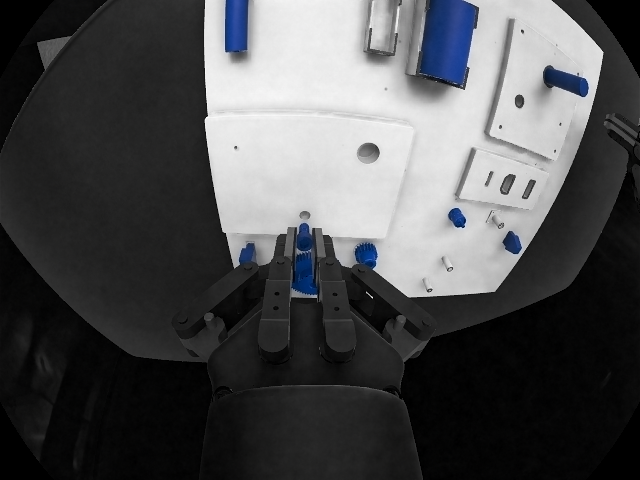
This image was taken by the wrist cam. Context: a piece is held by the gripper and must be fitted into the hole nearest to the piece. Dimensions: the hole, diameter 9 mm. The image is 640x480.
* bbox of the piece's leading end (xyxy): [299, 222, 309, 231]
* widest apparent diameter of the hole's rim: 11 px
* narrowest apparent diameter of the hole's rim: 9 px
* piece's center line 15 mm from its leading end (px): [304, 235]
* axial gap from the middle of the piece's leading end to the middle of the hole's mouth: 0.82 cm
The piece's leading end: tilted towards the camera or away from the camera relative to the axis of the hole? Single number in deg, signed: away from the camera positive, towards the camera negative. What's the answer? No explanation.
13
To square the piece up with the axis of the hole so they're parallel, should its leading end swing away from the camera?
no
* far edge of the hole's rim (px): [304, 219]
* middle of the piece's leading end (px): [304, 227]
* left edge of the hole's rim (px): [299, 215]
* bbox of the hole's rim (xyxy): [299, 211, 310, 219]
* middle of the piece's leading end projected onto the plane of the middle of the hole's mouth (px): [304, 221]
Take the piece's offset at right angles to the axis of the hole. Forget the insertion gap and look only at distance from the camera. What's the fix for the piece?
Move it toward the camera.
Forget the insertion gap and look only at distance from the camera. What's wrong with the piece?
Too far from the camera.
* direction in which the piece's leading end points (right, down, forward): [-0.05, -0.47, 0.88]
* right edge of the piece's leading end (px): [309, 227]
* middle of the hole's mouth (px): [304, 215]
